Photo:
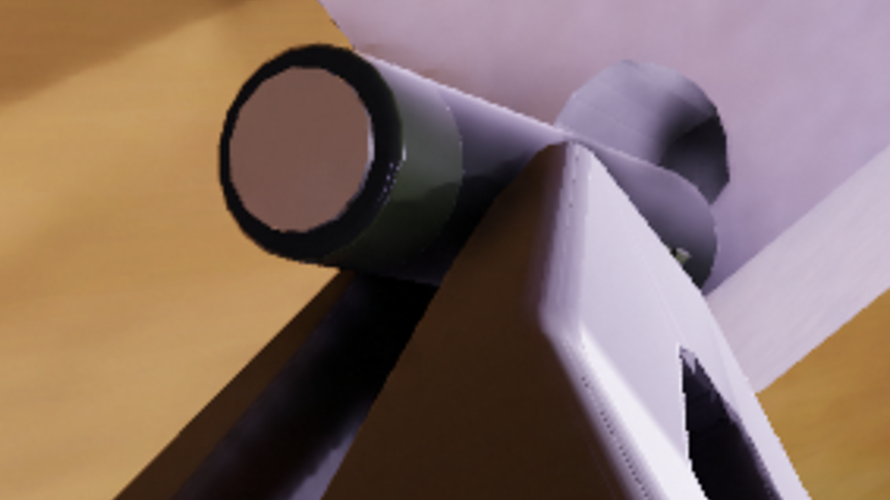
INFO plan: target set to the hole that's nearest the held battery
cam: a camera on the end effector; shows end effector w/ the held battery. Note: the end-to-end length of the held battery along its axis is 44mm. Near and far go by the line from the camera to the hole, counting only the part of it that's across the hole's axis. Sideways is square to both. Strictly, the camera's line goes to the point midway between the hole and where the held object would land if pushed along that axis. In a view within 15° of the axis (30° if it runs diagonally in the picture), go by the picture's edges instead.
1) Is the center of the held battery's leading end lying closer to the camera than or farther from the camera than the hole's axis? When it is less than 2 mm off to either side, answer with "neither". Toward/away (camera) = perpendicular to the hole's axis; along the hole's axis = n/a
closer
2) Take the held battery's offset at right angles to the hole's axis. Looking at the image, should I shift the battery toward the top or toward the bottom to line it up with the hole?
Shift it toward the top of the image.
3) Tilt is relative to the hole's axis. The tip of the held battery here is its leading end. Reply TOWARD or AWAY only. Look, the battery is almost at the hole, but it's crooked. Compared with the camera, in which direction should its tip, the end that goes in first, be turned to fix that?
AWAY
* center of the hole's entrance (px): (637, 154)
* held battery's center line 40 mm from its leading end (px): (341, 161)
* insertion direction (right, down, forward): [0.31, 0.06, 0.95]
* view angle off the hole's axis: 18°
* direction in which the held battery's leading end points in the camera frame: [0.42, 0.08, 0.90]
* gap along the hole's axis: 0.0016 m
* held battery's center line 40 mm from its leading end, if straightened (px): (430, 172)
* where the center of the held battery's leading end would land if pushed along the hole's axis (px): (662, 248)
